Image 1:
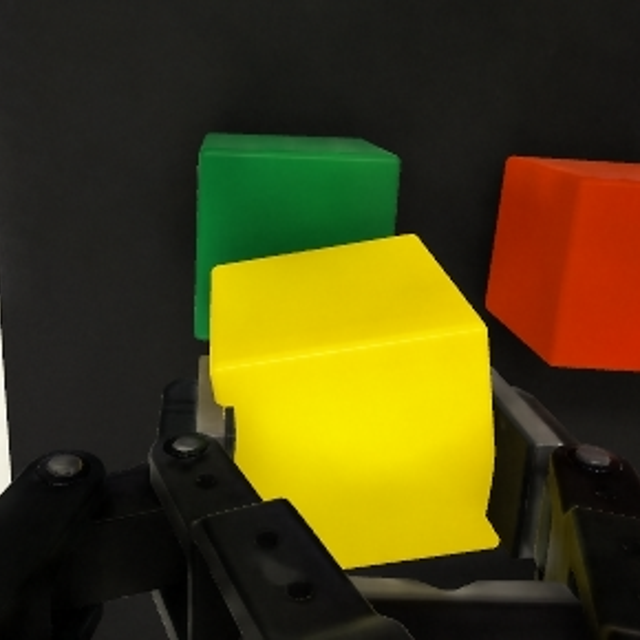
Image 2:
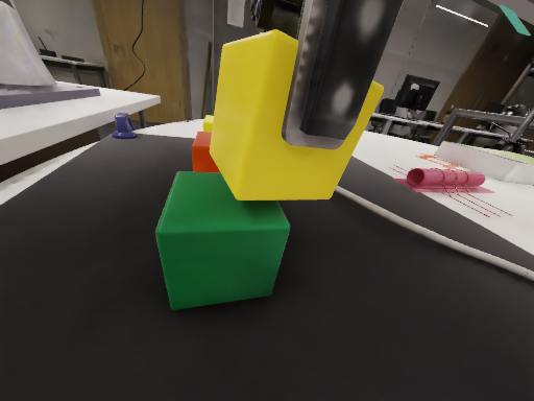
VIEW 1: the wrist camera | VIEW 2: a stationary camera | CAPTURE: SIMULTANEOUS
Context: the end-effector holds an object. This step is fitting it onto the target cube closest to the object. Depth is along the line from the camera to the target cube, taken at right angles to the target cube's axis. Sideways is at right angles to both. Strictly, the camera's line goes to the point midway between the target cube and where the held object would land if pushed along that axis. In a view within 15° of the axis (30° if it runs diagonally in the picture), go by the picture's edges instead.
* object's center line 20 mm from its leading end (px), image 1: [338, 381]
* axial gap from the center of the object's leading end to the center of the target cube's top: 6.1 mm
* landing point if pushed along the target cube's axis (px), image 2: [264, 186]
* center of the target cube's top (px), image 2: [226, 193]

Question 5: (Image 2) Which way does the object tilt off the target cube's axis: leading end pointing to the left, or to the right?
left
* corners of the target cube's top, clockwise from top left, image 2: [176, 169], [264, 173], [292, 225], [153, 231]
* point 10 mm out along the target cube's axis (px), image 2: [227, 174]
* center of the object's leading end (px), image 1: [325, 339]
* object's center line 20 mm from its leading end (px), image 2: [277, 137]
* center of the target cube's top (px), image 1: [295, 251]
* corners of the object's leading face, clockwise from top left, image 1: [210, 264], [416, 230], [432, 409], [244, 438]
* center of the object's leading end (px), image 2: [266, 176]

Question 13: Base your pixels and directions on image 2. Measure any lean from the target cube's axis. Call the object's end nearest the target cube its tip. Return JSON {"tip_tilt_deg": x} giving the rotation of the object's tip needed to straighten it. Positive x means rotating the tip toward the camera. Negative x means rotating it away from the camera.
{"tip_tilt_deg": -2.1}

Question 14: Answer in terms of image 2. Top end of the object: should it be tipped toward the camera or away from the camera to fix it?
toward

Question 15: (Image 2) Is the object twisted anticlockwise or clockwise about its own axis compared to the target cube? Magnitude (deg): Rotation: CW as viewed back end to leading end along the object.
12.1° anticlockwise

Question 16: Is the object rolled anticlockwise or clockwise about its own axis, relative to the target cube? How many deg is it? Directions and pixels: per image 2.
12.1° anticlockwise
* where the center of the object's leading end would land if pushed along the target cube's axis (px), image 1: [322, 331]

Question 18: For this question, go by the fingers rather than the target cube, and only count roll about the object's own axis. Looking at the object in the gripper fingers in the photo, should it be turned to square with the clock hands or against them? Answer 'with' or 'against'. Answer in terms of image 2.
with

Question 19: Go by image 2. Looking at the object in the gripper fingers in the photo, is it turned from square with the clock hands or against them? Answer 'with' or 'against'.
against

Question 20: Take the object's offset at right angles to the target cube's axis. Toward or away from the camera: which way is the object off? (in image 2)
Away from the camera

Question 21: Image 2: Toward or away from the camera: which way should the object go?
Toward the camera
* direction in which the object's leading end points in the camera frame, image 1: [-0.01, -0.34, 0.94]
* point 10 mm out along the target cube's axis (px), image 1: [299, 261]

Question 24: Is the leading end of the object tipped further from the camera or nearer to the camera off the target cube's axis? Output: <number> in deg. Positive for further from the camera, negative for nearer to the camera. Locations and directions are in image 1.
-6.3

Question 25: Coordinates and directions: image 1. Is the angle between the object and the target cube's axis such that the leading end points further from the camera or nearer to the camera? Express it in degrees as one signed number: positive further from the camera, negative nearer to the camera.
-6.3

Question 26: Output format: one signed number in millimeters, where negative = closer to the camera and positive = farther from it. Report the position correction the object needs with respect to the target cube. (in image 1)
-22.4
